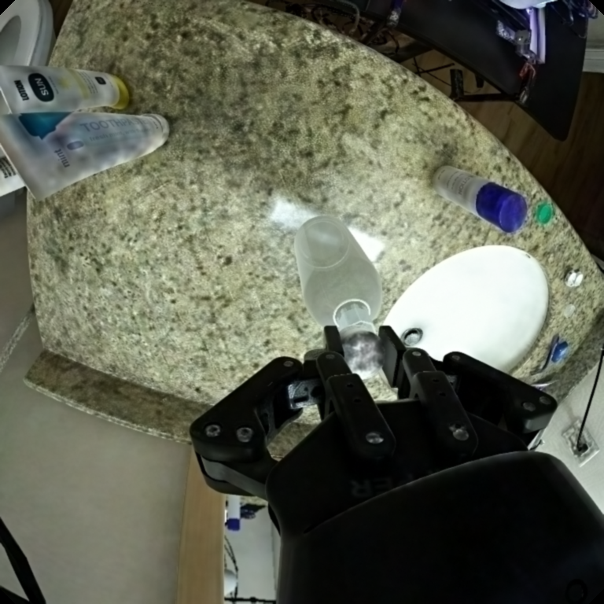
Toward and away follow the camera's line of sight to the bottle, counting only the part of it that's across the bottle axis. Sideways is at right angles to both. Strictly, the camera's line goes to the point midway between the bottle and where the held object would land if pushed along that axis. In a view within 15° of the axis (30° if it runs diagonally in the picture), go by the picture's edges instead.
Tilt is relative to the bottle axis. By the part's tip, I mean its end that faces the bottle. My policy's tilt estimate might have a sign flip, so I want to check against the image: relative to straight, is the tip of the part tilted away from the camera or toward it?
The tip is tilted away from the camera.
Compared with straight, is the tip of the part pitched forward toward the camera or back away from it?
The tip is pitched back away from the camera.
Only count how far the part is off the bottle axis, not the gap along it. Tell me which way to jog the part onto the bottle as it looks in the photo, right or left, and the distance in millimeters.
Right, 5 millimeters
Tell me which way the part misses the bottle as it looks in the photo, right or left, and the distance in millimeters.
Left, 5 millimeters
